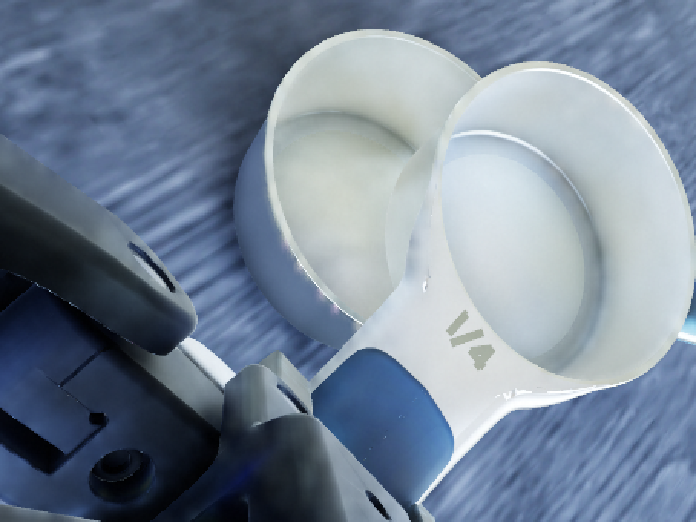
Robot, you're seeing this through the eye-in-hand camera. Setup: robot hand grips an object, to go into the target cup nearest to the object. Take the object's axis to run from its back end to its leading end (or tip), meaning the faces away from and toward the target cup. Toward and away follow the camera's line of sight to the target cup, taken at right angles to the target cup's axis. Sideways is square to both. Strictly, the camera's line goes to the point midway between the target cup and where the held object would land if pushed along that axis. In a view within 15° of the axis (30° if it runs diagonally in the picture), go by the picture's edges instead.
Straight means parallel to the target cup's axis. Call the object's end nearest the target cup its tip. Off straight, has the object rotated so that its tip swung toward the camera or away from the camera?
Away from the camera

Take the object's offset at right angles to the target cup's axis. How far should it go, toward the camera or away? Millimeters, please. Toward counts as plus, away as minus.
+7.7 mm

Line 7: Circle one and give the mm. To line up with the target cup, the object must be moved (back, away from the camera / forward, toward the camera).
Forward, toward the camera, 7.7 mm

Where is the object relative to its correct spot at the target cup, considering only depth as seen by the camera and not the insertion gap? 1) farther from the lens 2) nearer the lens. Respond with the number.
1

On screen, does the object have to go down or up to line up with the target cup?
Up

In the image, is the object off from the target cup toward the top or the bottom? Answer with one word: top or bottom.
bottom
